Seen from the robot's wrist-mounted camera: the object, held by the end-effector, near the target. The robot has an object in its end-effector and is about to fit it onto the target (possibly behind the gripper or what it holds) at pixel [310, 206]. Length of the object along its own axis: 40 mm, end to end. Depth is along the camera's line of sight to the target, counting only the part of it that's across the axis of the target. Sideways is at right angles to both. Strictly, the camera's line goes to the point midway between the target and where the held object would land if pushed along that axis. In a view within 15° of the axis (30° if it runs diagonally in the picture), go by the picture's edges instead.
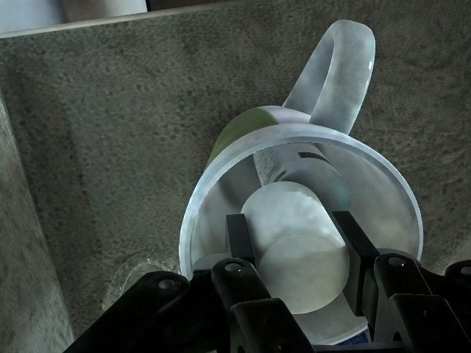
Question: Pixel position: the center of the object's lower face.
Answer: (281, 220)
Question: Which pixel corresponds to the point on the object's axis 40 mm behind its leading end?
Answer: (301, 273)
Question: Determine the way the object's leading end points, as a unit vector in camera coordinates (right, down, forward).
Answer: [-0.06, -0.33, 0.94]
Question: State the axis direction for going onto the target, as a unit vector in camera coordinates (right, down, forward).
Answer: [-0.04, -0.32, 0.95]
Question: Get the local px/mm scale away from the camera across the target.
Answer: 2.2
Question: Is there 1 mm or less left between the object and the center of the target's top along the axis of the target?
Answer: no
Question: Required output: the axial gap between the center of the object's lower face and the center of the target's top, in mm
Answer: 4.8 mm
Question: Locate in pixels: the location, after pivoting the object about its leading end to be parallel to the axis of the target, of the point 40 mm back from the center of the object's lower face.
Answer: (298, 271)
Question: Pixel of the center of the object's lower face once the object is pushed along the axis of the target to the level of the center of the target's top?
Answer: (279, 215)
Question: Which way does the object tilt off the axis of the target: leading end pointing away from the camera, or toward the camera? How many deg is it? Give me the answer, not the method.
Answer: toward, 1.4°
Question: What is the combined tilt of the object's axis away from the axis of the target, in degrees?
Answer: 1.7°
